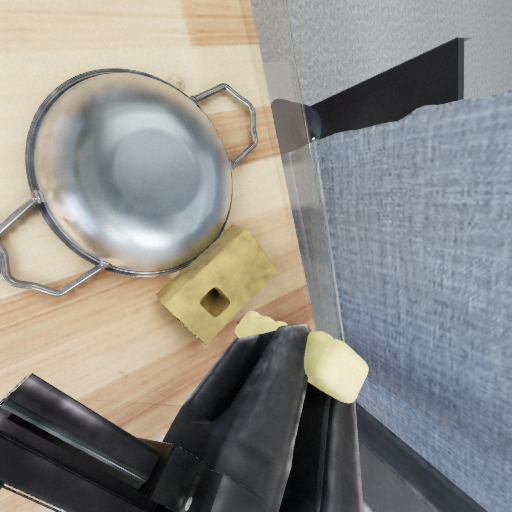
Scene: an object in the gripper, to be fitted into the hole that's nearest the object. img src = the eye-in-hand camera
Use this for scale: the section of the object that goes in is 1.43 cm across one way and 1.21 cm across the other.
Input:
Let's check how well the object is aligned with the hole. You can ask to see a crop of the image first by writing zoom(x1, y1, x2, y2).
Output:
zoom(140, 230, 370, 460)
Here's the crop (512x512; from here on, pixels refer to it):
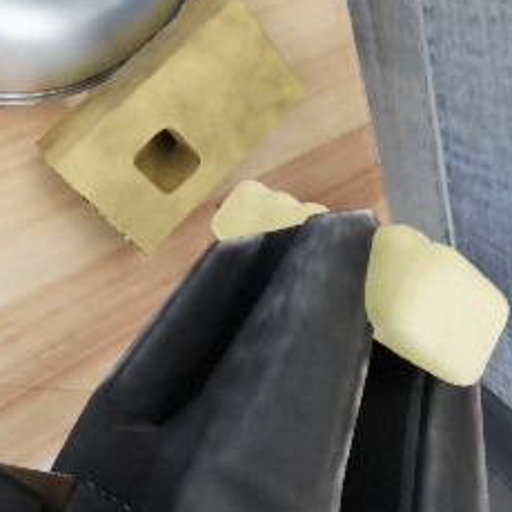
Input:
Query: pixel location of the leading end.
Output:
(248, 219)
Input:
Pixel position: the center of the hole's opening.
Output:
(167, 161)
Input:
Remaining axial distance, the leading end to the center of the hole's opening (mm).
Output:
40 mm
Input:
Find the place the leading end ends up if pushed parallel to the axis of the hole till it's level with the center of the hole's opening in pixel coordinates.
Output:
(168, 154)
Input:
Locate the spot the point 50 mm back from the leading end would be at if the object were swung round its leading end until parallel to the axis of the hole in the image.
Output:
(460, 392)
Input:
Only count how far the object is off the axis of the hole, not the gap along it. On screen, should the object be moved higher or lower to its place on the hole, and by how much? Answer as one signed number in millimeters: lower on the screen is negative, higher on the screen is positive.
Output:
-2 mm
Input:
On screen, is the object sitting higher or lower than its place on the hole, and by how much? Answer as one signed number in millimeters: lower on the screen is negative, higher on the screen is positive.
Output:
+2 mm
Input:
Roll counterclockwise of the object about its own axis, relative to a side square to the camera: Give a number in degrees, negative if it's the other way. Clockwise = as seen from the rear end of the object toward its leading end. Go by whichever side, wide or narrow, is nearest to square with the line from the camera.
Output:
-11
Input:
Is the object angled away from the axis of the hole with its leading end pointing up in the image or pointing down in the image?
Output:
down
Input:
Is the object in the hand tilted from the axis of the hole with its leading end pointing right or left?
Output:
right
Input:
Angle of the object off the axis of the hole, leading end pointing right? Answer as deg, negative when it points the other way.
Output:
4
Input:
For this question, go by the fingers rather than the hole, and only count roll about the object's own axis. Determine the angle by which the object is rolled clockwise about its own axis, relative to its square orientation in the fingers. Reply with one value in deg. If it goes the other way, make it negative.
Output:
-3
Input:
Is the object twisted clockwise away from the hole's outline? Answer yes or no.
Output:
No
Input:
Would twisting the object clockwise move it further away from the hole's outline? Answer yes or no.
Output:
No
